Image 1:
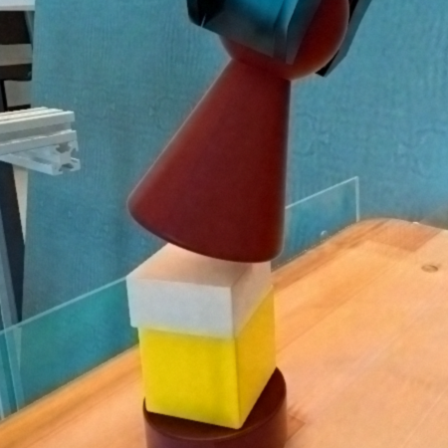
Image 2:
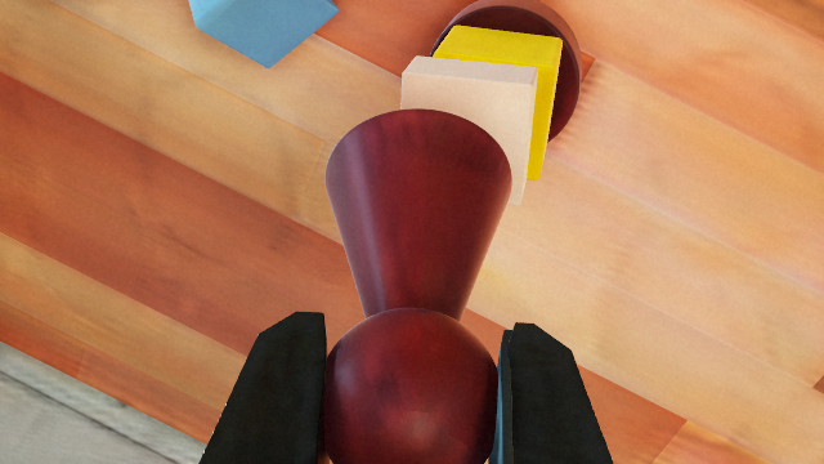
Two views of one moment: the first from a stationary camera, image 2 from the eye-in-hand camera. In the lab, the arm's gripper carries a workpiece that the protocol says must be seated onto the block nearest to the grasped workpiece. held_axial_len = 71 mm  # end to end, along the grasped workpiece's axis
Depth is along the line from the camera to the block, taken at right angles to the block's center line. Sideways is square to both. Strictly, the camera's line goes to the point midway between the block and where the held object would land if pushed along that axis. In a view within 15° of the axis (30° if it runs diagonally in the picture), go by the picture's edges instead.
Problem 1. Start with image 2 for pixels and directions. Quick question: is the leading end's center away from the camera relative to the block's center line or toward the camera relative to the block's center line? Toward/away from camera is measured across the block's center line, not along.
Away
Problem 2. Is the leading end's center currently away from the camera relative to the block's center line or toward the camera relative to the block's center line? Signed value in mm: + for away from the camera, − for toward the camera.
7.5
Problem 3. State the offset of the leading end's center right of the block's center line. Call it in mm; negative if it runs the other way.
-4.8
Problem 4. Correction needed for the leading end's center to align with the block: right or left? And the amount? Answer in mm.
Right, 4.8 mm
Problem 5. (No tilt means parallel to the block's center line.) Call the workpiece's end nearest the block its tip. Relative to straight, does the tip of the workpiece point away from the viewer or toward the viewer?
toward
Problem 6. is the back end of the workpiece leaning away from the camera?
yes
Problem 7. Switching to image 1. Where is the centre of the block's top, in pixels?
(202, 257)
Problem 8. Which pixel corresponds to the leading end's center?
(206, 227)
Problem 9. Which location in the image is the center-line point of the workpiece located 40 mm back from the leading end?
(261, 74)
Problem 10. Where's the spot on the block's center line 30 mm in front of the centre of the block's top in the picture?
(194, 147)
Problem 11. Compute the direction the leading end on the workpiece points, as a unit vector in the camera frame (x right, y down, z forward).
[-0.35, 0.93, 0.13]
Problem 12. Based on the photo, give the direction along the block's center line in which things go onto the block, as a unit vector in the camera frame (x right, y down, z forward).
[0.01, 0.97, 0.24]
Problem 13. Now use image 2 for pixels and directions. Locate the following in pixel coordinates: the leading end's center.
(418, 179)
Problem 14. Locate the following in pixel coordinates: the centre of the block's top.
(462, 141)
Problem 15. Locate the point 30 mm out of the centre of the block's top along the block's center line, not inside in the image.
(437, 196)
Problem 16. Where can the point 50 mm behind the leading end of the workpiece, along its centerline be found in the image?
(412, 377)
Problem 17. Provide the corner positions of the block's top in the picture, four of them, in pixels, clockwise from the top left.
(400, 71), (534, 84), (521, 208), (396, 192)
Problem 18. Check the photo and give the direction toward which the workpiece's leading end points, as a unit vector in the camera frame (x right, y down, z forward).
[0.03, -0.72, 0.69]
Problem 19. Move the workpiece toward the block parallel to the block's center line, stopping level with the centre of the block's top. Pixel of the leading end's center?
(429, 159)
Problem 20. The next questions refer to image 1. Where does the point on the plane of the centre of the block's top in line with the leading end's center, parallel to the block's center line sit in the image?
(208, 271)
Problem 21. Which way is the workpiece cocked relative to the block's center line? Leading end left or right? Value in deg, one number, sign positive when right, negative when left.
-22
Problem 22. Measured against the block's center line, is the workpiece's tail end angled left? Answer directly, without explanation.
No
